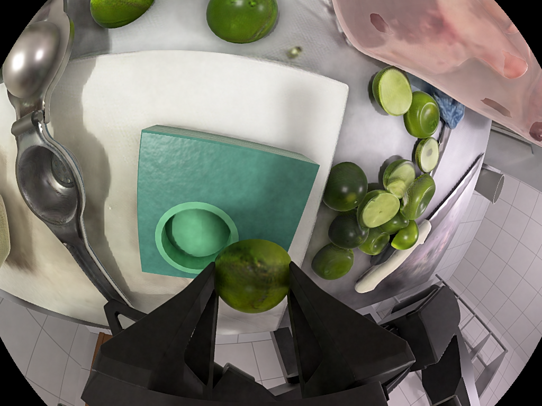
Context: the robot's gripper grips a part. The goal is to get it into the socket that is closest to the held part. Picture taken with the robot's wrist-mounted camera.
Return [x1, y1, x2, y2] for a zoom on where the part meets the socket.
[90, 140, 350, 400]
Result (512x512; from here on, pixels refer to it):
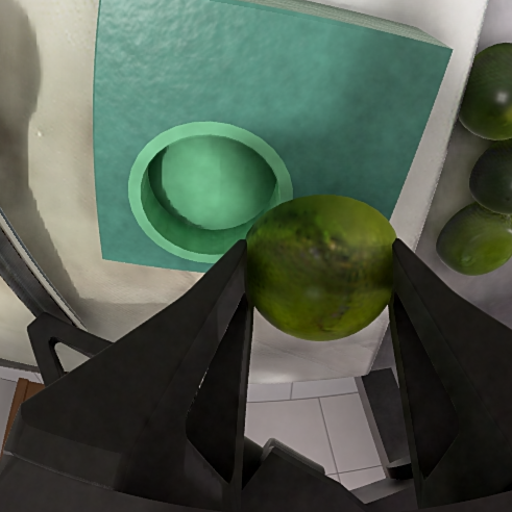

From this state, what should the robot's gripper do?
Swing the part's tail end 7.7° to the right and 2.4° away from the viewer, pivoting on its leading end. Shift the part 31.3 mm to the left and 5.9 mm toward the viewer. Then push it straight in.
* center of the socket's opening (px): (209, 200)
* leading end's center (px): (320, 261)
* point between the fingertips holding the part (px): (319, 256)
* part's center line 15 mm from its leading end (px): (323, 300)
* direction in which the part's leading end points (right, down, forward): [-0.12, -0.40, 0.91]
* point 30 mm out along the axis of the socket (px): (205, 269)
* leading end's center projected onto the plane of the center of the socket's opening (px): (307, 208)
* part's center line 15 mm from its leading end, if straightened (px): (331, 300)
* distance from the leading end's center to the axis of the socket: 31.9 mm
